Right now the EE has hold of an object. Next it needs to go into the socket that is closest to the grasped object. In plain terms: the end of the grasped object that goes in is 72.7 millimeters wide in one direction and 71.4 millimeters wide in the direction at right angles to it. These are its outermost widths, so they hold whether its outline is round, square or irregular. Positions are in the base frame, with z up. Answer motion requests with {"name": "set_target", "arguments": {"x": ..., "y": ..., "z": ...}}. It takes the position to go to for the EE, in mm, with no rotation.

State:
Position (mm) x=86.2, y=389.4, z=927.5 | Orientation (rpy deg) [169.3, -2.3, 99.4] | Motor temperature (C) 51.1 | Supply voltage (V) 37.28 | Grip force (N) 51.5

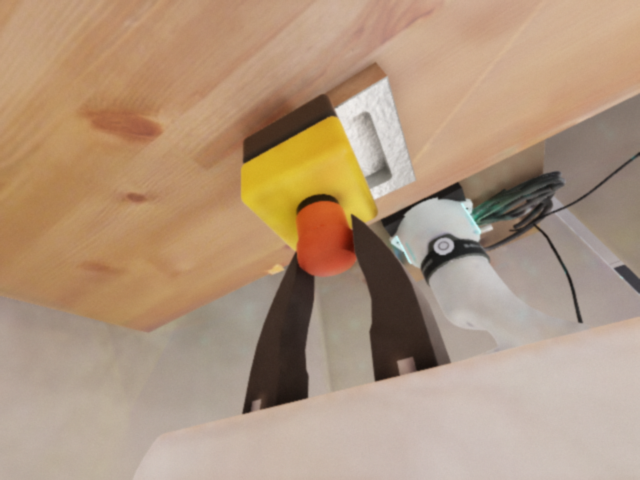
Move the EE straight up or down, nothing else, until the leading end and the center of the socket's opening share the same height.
{"name": "set_target", "arguments": {"x": 86.2, "y": 389.4, "z": 921.1}}

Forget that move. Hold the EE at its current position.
{"name": "set_target", "arguments": {"x": 86.2, "y": 389.4, "z": 927.5}}

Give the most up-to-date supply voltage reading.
37.28 V
